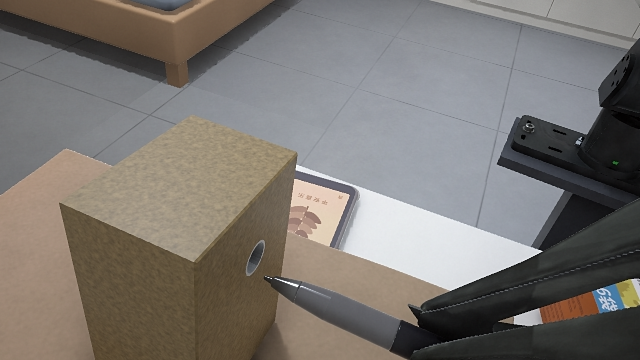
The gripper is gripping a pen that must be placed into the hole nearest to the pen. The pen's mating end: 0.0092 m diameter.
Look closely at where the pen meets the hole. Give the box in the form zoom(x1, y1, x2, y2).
zoom(230, 190, 370, 330)
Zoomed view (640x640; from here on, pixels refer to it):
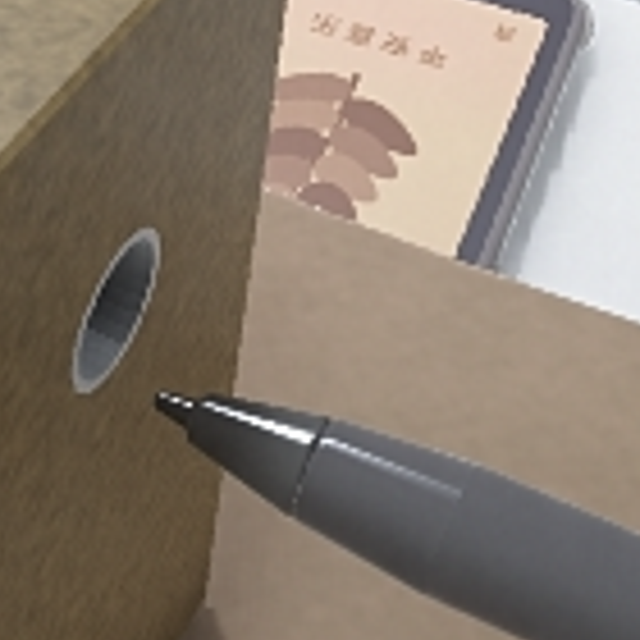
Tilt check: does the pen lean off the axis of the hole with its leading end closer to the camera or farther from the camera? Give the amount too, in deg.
Closer, 3°
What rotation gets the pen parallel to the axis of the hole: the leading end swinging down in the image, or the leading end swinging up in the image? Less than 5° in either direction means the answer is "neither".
neither
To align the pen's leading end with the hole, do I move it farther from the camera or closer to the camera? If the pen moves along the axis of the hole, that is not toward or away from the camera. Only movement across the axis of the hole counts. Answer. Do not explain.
Closer
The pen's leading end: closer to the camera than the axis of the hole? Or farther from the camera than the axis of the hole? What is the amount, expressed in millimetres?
Farther, 1.8 mm
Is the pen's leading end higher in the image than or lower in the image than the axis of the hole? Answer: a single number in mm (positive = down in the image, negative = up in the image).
+4.3
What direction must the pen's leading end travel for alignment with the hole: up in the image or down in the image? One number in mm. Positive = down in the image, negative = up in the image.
-4.3
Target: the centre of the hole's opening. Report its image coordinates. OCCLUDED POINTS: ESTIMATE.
(117, 310)
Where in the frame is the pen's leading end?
(153, 397)
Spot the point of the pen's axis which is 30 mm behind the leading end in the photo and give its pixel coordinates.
(564, 579)
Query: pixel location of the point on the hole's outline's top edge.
(148, 239)
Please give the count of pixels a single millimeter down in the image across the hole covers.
15.1
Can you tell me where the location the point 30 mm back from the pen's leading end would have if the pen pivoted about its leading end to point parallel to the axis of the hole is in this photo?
(565, 576)
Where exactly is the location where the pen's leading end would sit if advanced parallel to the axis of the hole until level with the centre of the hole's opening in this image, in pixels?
(97, 373)
